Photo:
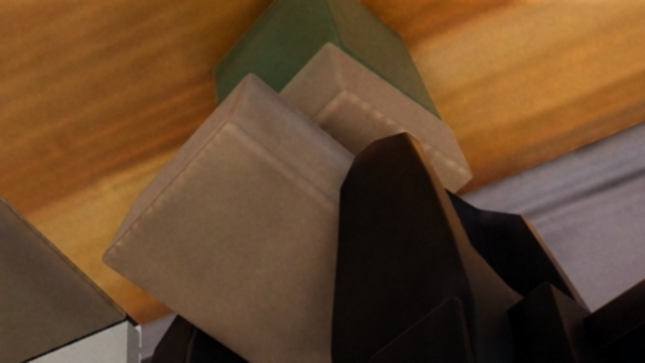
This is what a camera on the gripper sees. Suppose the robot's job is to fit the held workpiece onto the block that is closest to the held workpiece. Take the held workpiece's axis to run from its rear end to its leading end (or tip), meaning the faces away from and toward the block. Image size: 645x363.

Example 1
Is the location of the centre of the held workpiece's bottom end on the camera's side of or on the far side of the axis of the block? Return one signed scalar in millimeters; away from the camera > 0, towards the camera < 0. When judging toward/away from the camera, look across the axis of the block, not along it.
1.0
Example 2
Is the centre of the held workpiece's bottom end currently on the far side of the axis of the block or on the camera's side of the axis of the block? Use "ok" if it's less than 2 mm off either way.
ok
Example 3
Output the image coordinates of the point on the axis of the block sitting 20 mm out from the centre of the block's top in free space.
(378,293)
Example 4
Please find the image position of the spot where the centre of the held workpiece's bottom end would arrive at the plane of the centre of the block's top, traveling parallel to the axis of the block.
(334,205)
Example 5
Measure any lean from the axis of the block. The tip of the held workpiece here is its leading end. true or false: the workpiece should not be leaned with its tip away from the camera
true
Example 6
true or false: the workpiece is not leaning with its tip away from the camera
false
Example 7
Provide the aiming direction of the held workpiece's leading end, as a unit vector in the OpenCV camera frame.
[0.10, -0.53, 0.84]
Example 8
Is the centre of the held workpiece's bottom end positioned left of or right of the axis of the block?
left
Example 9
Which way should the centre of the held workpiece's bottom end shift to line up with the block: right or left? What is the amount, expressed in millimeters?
2.9 mm right
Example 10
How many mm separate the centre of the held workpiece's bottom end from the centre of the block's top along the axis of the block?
11.8 mm
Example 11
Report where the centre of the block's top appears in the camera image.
(350,196)
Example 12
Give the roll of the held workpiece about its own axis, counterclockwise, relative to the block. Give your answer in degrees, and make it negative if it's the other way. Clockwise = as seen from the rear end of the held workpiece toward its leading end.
1
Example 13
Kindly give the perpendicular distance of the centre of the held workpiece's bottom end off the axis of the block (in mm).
3.0
